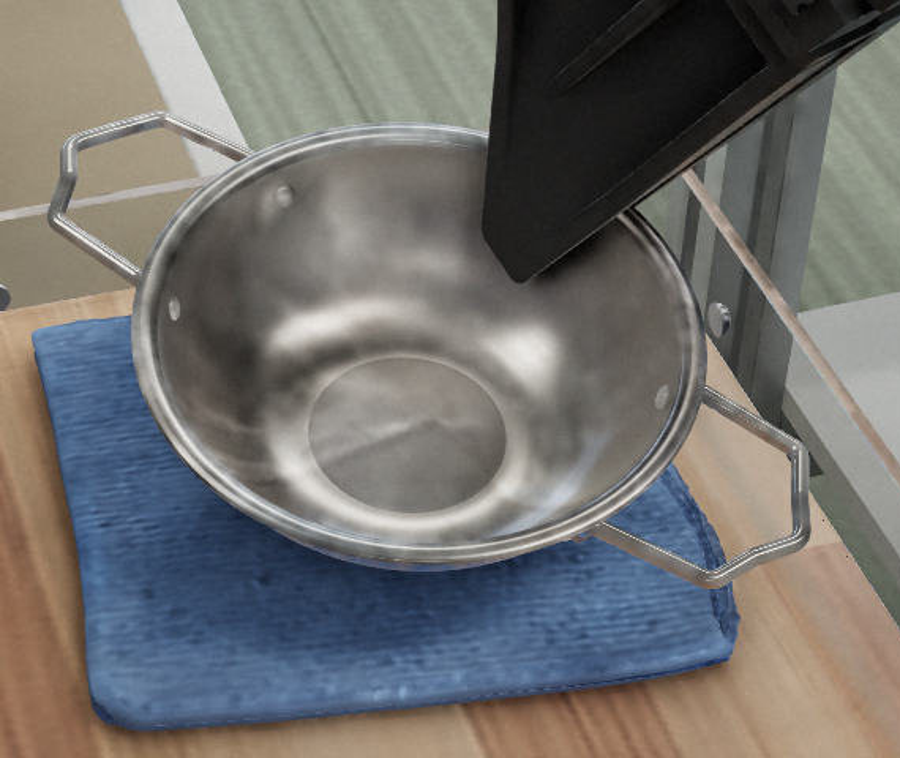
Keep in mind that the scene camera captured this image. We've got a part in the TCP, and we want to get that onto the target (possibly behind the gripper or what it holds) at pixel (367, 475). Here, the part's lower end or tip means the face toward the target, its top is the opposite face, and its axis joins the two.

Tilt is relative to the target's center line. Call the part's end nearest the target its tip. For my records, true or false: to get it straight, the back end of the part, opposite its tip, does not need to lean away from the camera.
False

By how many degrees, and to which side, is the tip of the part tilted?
2° to the left
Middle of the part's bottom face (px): [407, 435]
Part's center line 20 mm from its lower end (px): [415, 362]
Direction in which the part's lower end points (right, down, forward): [-0.10, 0.64, 0.76]
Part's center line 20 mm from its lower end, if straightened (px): [410, 349]
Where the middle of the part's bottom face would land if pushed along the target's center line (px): [405, 477]
